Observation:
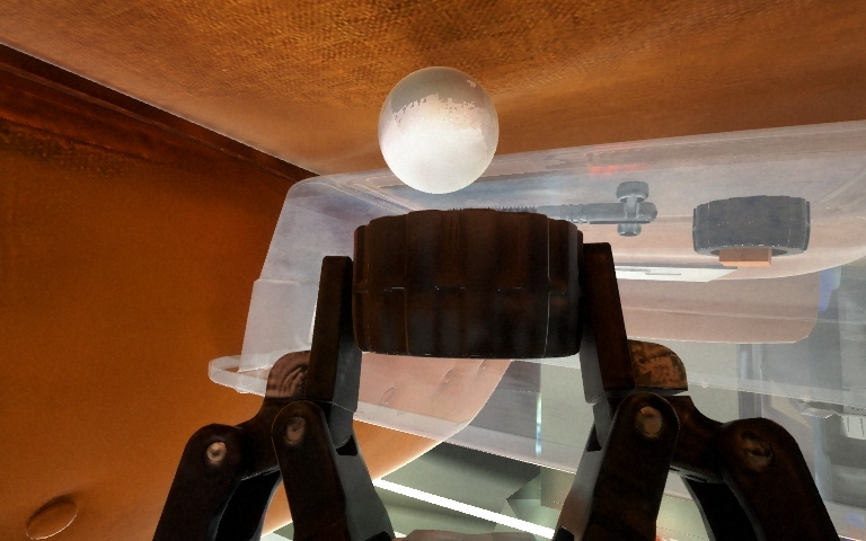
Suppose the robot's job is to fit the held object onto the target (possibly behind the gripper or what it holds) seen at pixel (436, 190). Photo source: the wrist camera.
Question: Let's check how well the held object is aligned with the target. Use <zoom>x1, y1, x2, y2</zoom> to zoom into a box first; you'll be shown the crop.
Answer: <zoom>300, 130, 610, 440</zoom>
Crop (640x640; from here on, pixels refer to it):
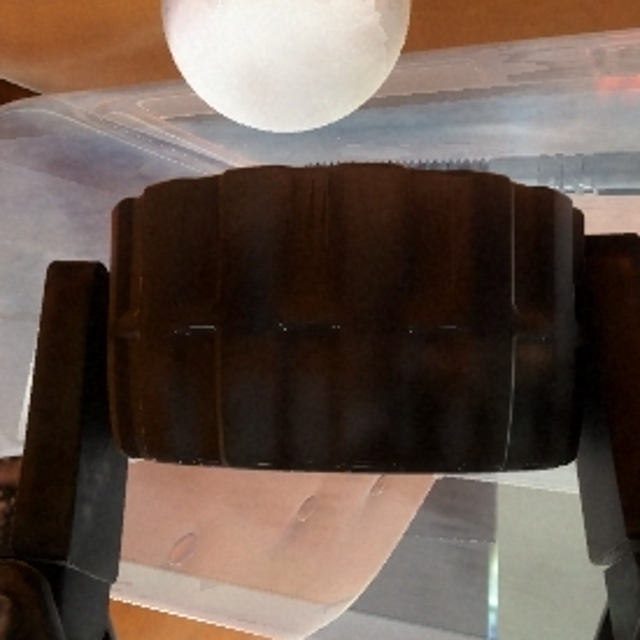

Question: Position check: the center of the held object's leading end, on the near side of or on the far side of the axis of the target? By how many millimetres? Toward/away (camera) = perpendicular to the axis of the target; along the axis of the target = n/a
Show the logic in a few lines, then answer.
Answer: Leading end at (342,220), target at (282,126)
Gap along the axis ≈ 15.3 mm
Pushed straight on, it lands at (344,108)
Its miss has a component of 17.9 px to the near side
Scale that way ≈ 1.98 px/mm
Offset = 17.9 / 1.98 = 9.0 mm
So: 9.0 mm to the near side

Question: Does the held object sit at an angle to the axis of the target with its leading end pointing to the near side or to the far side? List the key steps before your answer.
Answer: If it were straight, the held object would be seen about 81° from end-on
It's seen about 78° from end-on
Its rear end leans 81 - 78 = 3° to the near side, so its leading end points to the far side
So: Far side

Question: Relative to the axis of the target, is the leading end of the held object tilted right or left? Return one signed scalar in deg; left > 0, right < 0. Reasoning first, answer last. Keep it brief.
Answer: Leading end at (342,220)
30 mm back along its center line: (341,446)
If it were straight, that would be at (339,445)
The difference has a component of 1.3 px right
At about 7.66 px/mm, that's 1.3 / 7.66 = 0.2 mm
Its rear end leans asin(0.2 / 30) = 0° that way
So: 0
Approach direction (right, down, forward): [0.02, -1.00, 0.08]
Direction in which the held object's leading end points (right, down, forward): [0.02, -0.99, 0.13]
